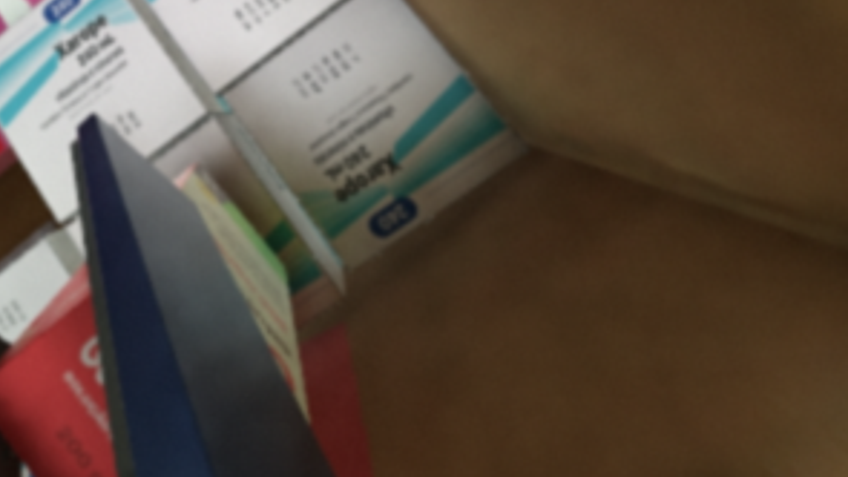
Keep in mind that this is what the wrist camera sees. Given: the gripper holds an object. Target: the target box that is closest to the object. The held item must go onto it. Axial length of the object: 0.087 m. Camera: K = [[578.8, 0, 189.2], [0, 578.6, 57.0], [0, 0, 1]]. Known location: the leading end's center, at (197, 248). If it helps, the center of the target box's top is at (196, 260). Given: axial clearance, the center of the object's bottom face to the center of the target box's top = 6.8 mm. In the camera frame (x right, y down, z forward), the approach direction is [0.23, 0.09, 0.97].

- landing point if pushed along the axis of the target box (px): (202, 243)
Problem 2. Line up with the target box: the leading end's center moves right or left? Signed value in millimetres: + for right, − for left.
-2
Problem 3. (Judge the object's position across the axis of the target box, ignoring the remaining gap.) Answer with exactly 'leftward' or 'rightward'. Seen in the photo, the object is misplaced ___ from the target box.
rightward
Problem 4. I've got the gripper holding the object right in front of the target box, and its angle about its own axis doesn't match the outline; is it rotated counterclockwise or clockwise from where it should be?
It's rotated 3° counterclockwise from where it should be.
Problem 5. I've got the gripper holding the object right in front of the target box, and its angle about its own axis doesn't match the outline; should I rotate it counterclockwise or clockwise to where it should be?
Rotate it 3° clockwise.
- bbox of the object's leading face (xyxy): [112, 160, 285, 337]
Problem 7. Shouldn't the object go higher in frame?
No
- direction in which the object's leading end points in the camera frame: [0.11, 0.03, 0.99]
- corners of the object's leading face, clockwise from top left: (112, 230), (198, 160), (285, 267), (197, 337)
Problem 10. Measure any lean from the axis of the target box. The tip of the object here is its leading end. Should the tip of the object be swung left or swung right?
It should be swung right.
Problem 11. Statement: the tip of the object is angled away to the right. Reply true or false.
false
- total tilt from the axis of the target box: 8°
